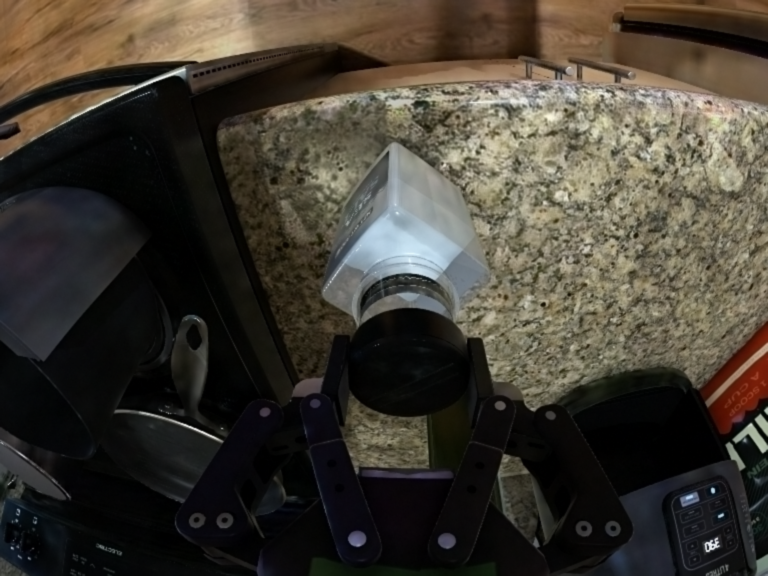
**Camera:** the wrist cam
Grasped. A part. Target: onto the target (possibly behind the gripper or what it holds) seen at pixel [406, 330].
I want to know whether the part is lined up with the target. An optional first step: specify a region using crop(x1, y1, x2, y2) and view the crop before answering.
crop(330, 230, 520, 420)
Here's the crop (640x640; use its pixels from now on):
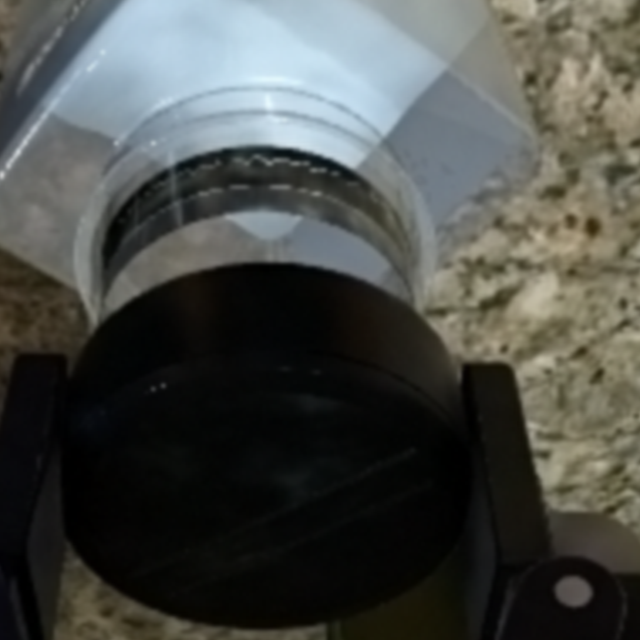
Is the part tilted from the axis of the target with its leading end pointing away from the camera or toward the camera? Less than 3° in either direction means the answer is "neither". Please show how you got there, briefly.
Leading end at [264, 409]
10 mm back along its center line: [264, 463]
If it were straight, that would be at [266, 462]
The difference has a component of 0.6 px away from the camera
At about 4.97 px/mm, that's 0.6 / 4.97 = 0.1 mm
Its back end leans asin(0.1 / 10) = 1° that way, so its leading end points toward the camera
Answer: neither
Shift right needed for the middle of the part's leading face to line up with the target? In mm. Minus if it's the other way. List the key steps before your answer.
Leading end at [264, 409], target at [257, 338]
Gap along the axis ≈ 11.2 mm
Pushed straight on, it lands at [262, 354]
Its miss has a component of 4.3 px right
Scale that way ≈ 6.91 px/mm
Offset = 4.3 / 6.91 = 0.6 mm
Answer: -0.6
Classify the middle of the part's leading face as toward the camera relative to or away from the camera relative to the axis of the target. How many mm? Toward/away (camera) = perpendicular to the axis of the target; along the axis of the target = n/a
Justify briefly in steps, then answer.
Leading end at [264, 409], target at [257, 338]
Gap along the axis ≈ 11.2 mm
Pushed straight on, it lands at [262, 354]
Its miss has a component of 16.0 px away from the camera
Scale that way ≈ 5.05 px/mm
Offset = 16.0 / 5.05 = 3.2 mm
Answer: Away, 3.2 mm
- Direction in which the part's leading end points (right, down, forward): [0.04, -0.60, 0.80]
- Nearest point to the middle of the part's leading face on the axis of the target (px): [259, 393]
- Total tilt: 1°
